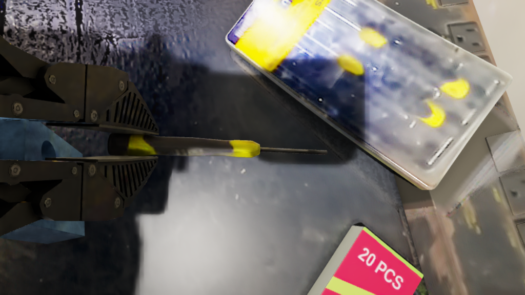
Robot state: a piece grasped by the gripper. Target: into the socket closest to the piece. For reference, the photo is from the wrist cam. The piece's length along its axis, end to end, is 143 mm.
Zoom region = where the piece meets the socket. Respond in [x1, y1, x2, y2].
[30, 60, 230, 260]
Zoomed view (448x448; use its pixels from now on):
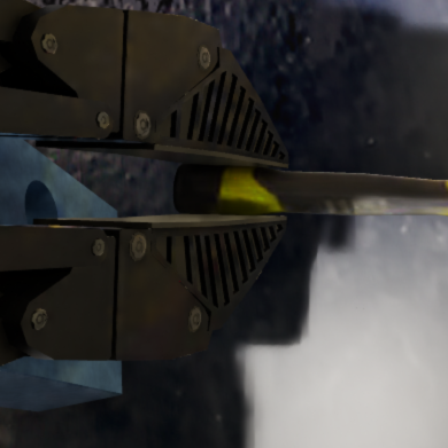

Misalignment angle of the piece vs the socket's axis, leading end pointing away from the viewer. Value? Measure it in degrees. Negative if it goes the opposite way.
1.0

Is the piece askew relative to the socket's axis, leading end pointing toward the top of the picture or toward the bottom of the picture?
up

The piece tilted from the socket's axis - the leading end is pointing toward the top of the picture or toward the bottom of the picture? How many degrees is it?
up, 12.0 degrees
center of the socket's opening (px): (41, 211)
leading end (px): (180, 188)
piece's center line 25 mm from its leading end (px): (272, 191)
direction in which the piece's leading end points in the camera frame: [-0.99, -0.04, -0.16]
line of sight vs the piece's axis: 73.3 degrees
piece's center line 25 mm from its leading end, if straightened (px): (271, 173)
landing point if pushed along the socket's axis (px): (40, 210)
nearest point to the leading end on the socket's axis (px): (181, 189)
